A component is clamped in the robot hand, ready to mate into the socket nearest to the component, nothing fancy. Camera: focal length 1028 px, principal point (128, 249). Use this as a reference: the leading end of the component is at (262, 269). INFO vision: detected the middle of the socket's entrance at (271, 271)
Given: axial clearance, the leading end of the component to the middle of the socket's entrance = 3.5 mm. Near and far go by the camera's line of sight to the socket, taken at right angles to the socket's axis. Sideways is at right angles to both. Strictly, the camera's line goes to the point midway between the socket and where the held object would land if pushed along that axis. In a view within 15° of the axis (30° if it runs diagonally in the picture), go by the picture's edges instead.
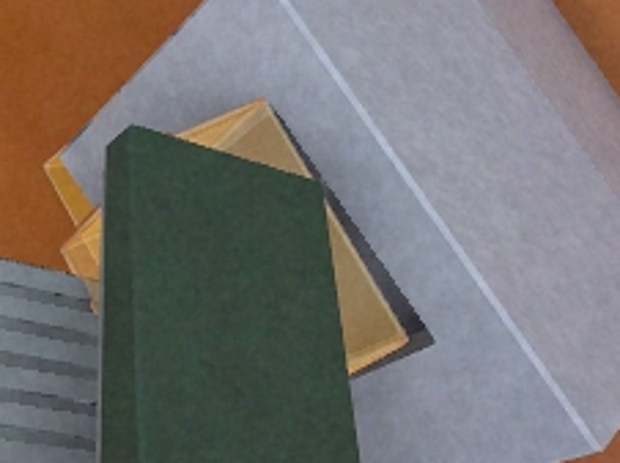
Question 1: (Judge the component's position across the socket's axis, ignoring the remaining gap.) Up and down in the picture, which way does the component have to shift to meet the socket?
Down
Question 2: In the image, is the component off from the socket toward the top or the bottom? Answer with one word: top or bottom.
top
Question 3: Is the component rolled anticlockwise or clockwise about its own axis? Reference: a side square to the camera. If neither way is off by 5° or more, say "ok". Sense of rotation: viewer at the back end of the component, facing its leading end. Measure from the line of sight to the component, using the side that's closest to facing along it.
Anticlockwise
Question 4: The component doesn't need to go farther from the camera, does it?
Yes, it does.
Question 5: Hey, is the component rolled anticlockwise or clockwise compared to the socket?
Anticlockwise
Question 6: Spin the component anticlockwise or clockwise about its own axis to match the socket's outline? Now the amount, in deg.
Clockwise, 3°
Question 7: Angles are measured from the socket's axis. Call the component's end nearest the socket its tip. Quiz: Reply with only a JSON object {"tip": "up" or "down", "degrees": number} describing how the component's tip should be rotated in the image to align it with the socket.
{"tip": "up", "degrees": 9}
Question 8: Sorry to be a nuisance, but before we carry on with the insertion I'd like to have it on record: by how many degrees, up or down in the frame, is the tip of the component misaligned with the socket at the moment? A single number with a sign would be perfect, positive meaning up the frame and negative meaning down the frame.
-9°
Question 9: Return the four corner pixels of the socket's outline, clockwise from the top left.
(136, 213), (269, 101), (437, 343), (273, 414)
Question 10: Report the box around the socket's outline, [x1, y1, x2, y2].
[136, 101, 437, 414]
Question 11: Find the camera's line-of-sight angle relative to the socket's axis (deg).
46°
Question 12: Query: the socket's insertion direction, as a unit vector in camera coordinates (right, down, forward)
[0.67, -0.41, 0.62]
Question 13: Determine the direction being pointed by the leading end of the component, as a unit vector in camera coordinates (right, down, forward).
[0.75, -0.27, 0.60]
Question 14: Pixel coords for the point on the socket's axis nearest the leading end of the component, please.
(254, 283)
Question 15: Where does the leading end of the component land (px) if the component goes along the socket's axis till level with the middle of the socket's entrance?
(278, 257)
